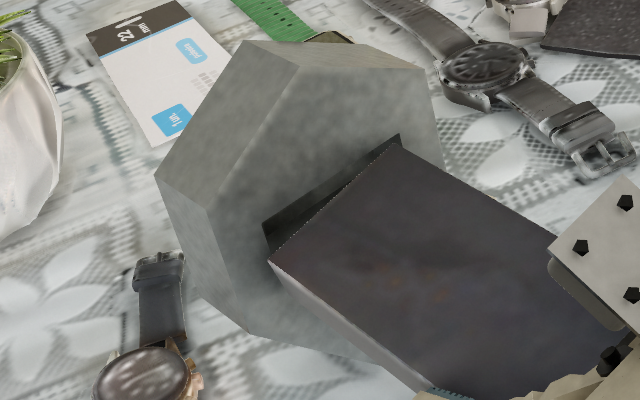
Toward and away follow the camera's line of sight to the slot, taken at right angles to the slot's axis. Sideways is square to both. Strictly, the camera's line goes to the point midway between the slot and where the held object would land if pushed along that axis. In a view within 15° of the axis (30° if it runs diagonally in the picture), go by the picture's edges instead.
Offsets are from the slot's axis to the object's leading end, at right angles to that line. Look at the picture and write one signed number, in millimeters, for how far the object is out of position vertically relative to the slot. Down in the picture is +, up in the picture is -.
+5.0 mm
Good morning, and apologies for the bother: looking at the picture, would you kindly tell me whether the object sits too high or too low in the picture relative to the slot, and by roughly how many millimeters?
Too low, by 5.0 mm
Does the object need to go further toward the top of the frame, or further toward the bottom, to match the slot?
Further toward the top
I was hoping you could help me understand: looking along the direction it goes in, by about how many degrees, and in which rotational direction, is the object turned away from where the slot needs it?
13° counterclockwise
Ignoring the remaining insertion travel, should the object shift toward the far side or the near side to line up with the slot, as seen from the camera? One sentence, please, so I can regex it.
It should shift toward the far side.
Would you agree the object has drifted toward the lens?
Yes
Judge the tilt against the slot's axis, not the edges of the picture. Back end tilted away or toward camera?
away
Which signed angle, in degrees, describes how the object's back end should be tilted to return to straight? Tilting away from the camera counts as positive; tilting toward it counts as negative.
-4°
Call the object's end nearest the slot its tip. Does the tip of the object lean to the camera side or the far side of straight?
It leans to the camera side, by 4°.
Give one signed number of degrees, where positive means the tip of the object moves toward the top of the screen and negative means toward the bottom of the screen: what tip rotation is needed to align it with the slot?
-3
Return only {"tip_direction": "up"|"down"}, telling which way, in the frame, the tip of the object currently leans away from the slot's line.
{"tip_direction": "up"}
